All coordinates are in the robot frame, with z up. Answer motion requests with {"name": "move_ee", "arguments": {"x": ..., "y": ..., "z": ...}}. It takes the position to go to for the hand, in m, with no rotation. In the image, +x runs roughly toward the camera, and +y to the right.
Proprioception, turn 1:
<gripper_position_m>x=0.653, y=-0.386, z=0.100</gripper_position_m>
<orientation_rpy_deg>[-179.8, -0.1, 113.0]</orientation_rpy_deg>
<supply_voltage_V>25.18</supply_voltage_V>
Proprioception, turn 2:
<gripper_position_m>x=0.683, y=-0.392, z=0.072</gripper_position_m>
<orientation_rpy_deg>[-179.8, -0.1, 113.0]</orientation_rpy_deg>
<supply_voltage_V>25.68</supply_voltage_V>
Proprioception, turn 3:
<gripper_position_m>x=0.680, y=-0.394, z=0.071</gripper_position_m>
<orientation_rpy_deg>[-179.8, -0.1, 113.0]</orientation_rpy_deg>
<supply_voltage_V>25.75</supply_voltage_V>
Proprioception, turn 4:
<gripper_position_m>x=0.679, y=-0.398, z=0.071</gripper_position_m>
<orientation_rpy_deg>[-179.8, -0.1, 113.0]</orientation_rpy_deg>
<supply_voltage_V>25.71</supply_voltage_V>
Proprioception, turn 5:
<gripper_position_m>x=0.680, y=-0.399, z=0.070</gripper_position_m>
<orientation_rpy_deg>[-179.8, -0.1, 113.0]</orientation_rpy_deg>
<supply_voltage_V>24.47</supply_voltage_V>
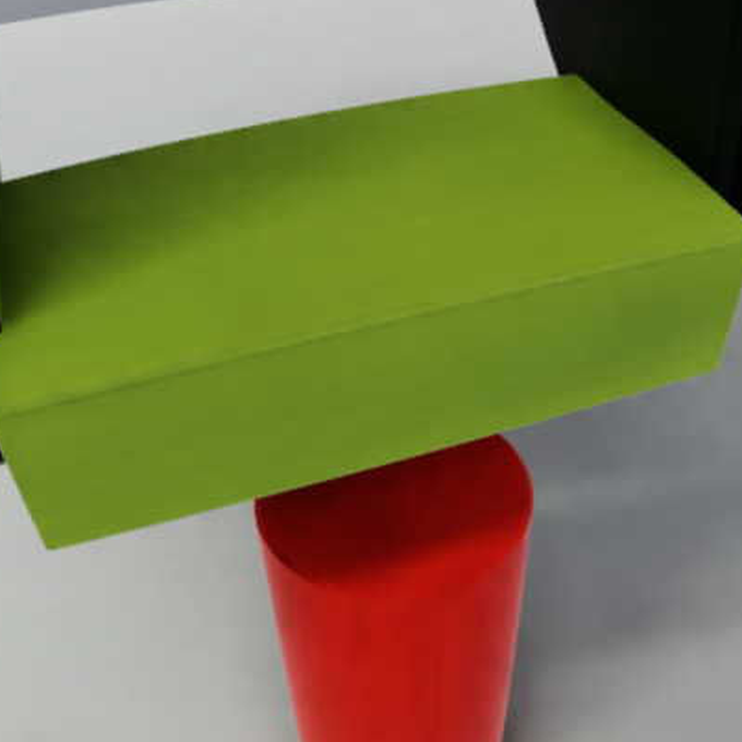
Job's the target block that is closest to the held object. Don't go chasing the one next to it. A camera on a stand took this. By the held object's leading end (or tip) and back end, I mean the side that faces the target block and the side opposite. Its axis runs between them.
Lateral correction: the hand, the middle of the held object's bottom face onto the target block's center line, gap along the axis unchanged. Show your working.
Now at x=0.680, y=-0.399, z=0.070
Move by x=0.000, y=0.002, z=0.000
x: 0.680 + 0.000 = 0.680
y: -0.399 + 0.002 = -0.397
z: 0.070 + 0.000 = 0.070
Final answer: {"name": "move_ee", "arguments": {"x": 0.680, "y": -0.397, "z": 0.070}}
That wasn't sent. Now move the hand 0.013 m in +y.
{"name": "move_ee", "arguments": {"x": 0.680, "y": -0.386, "z": 0.070}}
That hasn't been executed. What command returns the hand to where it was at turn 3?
{"name": "move_ee", "arguments": {"x": 0.680, "y": -0.394, "z": 0.071}}
